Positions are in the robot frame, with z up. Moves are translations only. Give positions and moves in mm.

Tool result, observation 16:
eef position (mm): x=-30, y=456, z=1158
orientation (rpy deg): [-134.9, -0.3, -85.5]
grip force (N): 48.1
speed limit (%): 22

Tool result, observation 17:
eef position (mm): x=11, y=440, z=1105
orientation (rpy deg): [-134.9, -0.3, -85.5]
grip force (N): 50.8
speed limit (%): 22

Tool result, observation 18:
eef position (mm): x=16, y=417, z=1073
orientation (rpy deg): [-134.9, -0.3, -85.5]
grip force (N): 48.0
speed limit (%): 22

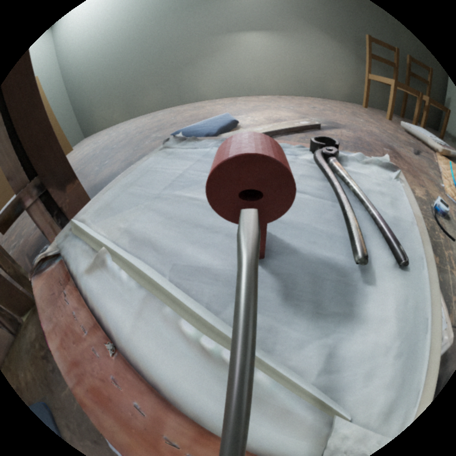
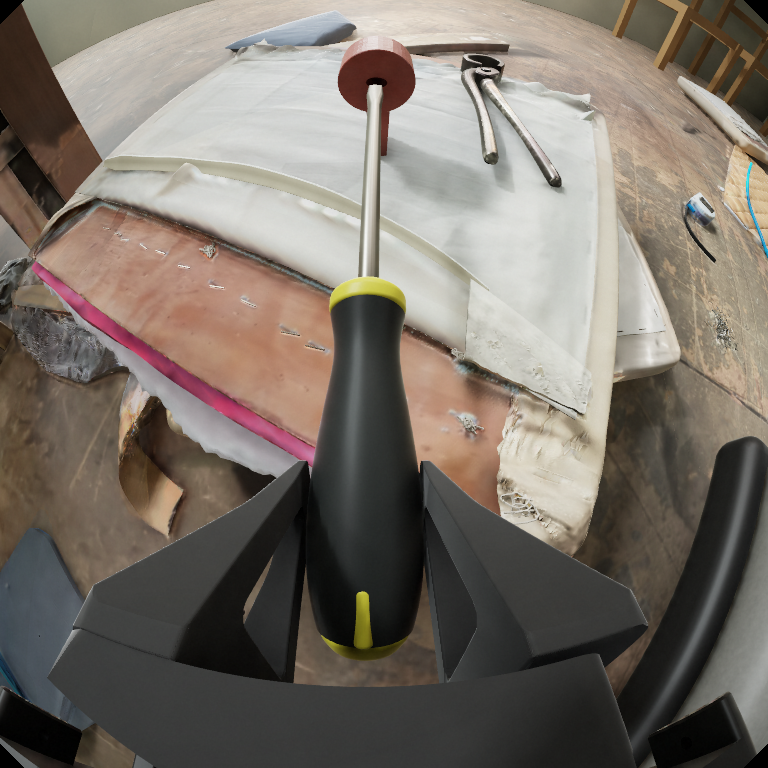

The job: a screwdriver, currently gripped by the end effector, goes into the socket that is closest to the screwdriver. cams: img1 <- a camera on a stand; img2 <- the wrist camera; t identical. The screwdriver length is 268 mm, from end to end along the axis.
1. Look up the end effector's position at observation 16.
x=-30, y=456, z=1158

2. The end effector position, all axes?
x=16, y=417, z=1073
